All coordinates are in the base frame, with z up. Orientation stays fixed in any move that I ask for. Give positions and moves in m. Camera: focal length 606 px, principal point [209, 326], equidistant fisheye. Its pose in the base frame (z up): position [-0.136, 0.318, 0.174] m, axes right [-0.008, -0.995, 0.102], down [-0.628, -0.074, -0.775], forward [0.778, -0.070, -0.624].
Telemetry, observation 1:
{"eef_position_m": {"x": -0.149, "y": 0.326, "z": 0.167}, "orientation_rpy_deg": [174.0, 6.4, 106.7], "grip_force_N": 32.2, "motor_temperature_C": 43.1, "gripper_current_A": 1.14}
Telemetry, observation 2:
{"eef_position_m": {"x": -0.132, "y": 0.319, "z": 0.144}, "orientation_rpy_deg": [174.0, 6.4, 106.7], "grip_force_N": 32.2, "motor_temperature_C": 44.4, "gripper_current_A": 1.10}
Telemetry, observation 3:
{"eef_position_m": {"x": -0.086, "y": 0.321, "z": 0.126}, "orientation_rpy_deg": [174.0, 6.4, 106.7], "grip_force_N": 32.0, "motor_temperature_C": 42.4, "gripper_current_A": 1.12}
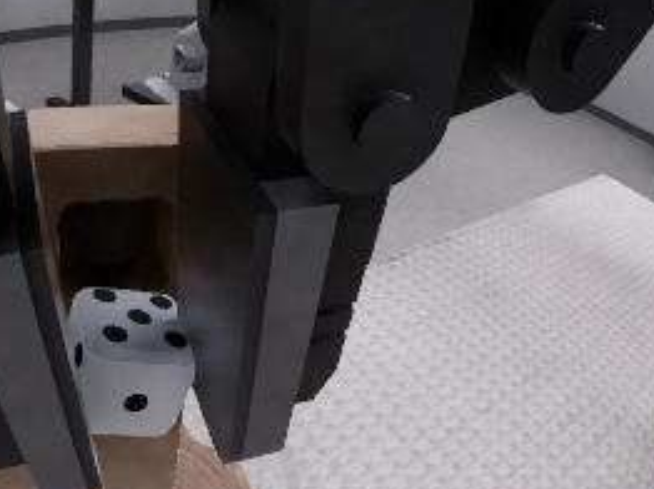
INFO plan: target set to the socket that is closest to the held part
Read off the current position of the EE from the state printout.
{"x": -0.086, "y": 0.321, "z": 0.126}
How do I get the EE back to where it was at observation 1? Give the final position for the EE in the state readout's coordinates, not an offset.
{"x": -0.149, "y": 0.326, "z": 0.167}
